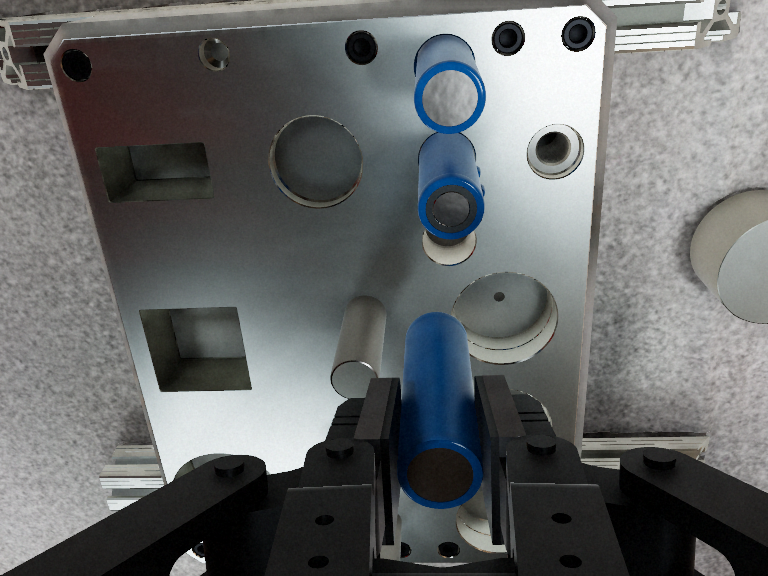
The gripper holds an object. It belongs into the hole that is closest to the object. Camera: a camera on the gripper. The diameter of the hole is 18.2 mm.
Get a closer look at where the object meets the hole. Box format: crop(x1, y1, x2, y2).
crop(190, 140, 600, 550)
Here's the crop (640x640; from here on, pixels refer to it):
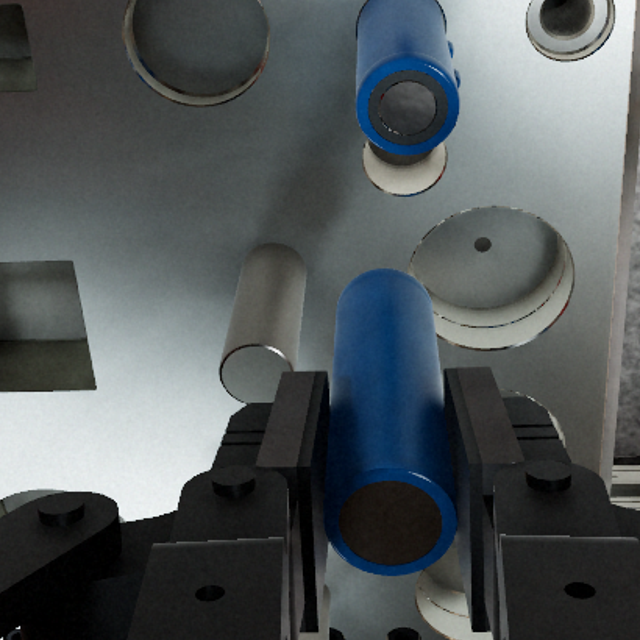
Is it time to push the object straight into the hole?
No. Swing the object's back end 5 degrees farther from the camera, pivoting on its leading end. Move the object 6.0 mm right and 10.0 mm closer to the camera. Then guide it straight in.
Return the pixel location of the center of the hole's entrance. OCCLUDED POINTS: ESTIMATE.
(404, 157)
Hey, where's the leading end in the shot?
(384, 309)
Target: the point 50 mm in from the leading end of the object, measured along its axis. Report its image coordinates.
(388, 464)
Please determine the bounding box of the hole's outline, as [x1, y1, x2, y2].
[364, 120, 445, 194]
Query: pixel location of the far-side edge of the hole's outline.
(406, 195)
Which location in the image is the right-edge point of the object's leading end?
(432, 307)
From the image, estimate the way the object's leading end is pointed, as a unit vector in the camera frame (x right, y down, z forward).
[0.06, -0.38, 0.92]
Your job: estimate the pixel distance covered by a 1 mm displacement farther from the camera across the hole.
4.1
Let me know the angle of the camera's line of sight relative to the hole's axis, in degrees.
23 degrees
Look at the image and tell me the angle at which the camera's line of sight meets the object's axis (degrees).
27 degrees
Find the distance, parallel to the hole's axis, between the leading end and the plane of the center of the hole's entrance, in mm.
49.1 mm
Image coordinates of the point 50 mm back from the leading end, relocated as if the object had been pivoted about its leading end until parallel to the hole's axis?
(390, 486)
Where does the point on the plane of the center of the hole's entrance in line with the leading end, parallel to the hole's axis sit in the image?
(380, 199)
